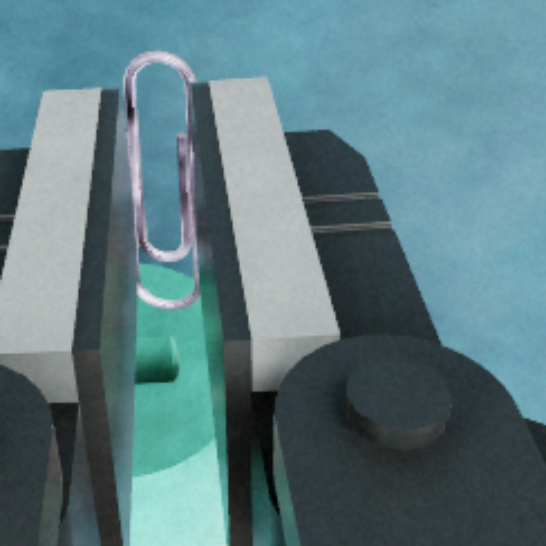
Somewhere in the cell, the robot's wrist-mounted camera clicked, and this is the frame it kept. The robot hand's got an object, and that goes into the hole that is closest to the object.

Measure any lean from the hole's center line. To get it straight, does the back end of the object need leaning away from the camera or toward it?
Toward the camera
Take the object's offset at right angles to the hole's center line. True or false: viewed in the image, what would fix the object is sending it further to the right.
False
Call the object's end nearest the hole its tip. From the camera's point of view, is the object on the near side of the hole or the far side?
The far side.
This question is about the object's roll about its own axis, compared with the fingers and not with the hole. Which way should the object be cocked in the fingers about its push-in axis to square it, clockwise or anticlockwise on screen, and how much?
anticlockwise, 12°
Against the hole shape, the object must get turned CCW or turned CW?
CCW
